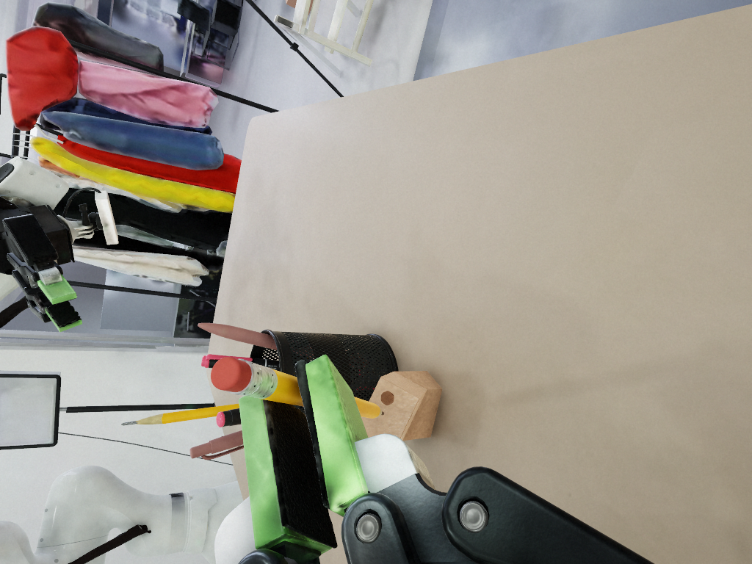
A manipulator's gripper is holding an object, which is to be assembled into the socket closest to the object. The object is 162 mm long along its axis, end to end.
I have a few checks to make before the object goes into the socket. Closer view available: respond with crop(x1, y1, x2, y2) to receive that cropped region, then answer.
crop(330, 370, 430, 470)
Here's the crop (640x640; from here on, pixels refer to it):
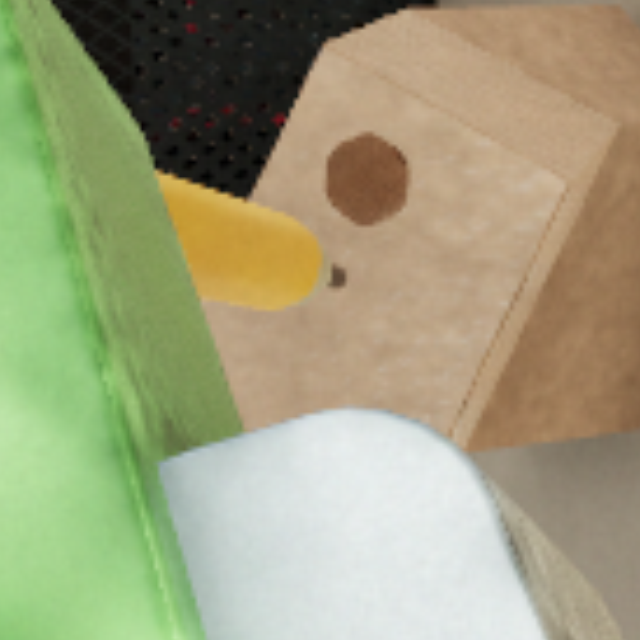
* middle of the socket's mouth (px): (366,179)

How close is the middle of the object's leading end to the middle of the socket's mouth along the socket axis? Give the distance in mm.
Can't tell exactly from nearly end-on: about 0 to 15 mm. A look from the side would settle it.
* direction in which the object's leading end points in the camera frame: [0.21, 0.35, 0.91]
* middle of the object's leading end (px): (339,278)
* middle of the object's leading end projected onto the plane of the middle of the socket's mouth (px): (349,268)
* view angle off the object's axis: 12°
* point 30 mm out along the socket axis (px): (294,231)

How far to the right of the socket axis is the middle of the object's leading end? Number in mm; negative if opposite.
-1.6
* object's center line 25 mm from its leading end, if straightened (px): (274,333)

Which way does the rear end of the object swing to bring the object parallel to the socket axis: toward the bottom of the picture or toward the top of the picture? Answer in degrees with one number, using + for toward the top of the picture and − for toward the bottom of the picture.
-12

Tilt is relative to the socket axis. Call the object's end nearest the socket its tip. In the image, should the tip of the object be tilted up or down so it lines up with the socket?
up

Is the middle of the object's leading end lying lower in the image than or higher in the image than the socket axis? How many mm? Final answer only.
7.9 mm lower

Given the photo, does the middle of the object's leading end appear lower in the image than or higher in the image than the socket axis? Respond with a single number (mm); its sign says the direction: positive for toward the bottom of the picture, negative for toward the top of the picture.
7.9
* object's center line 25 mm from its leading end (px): (278,262)
